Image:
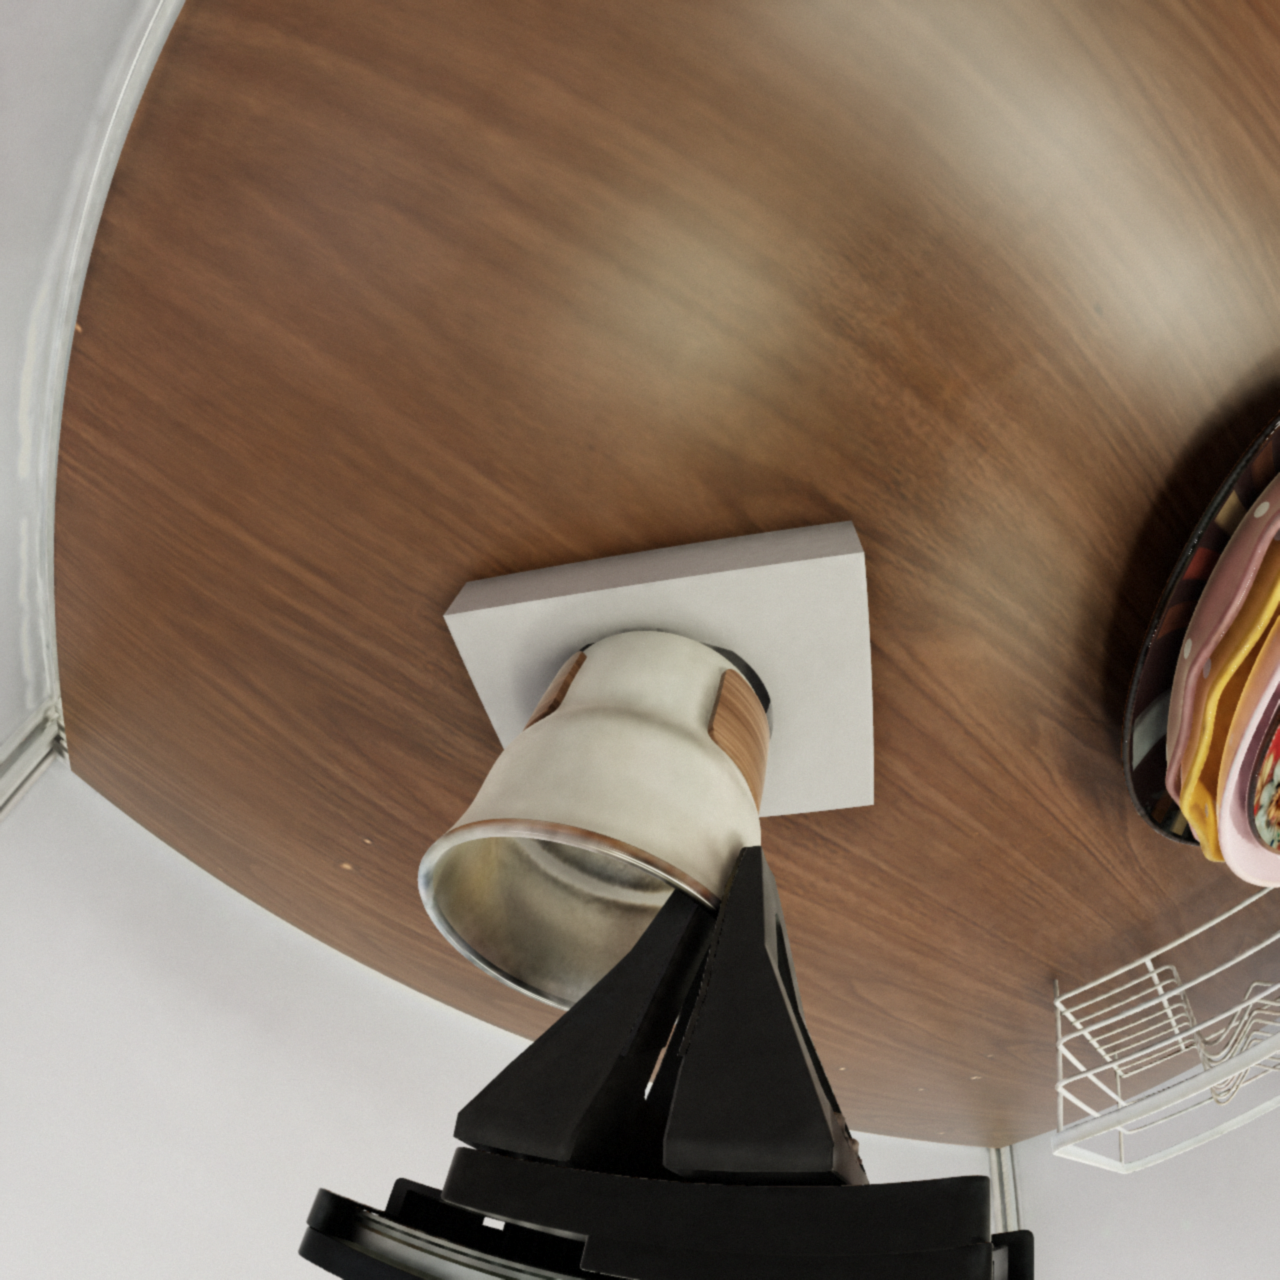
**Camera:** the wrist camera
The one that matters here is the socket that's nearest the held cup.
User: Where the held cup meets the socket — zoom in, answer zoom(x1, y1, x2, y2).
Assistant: zoom(220, 410, 900, 1090)
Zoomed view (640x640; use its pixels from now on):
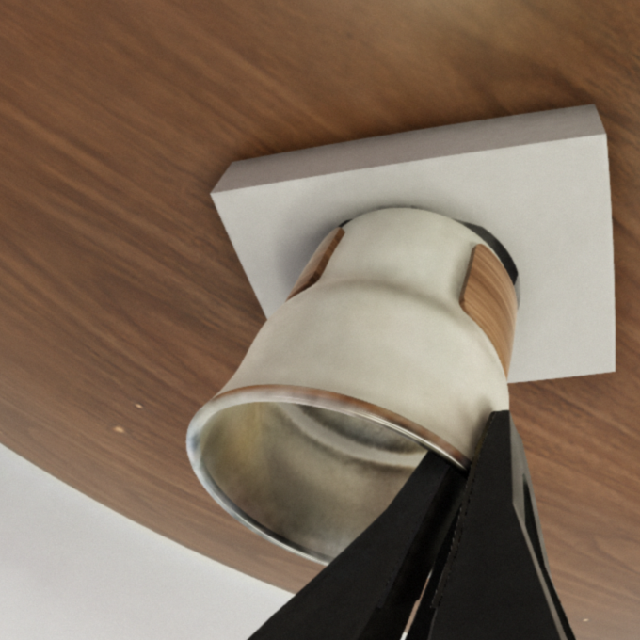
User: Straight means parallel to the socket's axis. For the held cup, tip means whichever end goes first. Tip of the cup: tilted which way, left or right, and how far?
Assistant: 7.0° to the right
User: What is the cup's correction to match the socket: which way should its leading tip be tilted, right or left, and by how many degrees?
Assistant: Left, 7.0 degrees
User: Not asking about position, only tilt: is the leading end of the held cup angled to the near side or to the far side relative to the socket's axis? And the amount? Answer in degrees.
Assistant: 0.6 degrees to the far side
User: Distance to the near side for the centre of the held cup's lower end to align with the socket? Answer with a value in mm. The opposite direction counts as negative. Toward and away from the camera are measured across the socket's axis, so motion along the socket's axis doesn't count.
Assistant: -5
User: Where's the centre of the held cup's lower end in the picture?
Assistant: [414, 290]
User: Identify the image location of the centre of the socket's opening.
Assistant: [414, 293]
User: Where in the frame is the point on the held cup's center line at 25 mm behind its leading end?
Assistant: [396, 341]
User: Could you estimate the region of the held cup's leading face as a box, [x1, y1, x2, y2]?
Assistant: [322, 206, 511, 360]
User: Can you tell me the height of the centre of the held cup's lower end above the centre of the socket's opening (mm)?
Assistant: 4
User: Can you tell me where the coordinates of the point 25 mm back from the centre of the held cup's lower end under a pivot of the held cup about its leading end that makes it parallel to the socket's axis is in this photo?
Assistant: [405, 343]
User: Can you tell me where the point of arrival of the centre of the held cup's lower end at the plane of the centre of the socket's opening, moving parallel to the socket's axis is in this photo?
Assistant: [415, 283]
